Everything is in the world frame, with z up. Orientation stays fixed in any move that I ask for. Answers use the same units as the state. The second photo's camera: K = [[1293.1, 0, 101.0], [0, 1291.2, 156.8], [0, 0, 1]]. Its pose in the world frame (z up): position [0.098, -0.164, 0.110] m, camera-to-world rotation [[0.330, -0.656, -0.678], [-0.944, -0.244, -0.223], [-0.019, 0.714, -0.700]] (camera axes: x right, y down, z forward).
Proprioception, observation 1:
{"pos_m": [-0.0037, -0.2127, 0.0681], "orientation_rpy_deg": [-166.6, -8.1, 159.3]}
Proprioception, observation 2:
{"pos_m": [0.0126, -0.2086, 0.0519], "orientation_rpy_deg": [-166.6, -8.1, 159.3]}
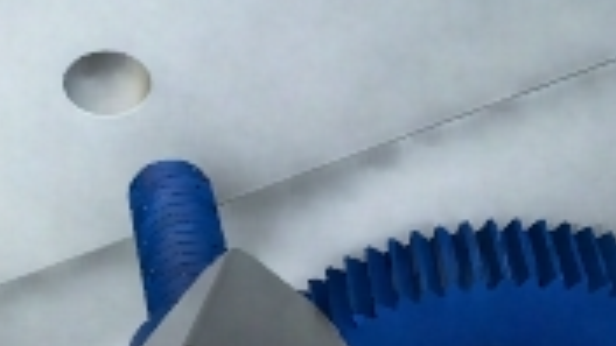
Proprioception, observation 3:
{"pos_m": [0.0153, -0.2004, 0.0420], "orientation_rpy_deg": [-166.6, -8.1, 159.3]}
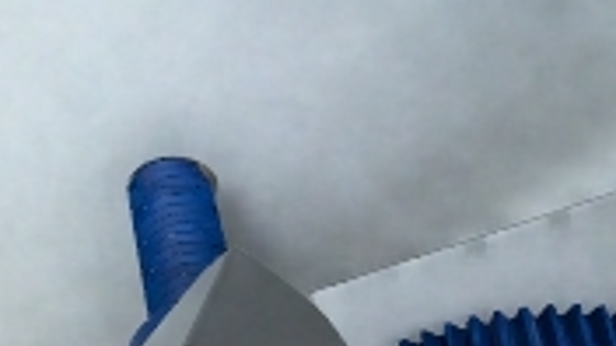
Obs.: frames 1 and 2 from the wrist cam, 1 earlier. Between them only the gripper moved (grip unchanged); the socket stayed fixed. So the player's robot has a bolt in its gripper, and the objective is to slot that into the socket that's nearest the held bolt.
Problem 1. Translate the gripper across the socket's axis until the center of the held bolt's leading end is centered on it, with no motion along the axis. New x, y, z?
[0.0122, -0.2020, 0.0420]

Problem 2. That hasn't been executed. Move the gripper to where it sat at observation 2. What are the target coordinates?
[0.0126, -0.2086, 0.0519]
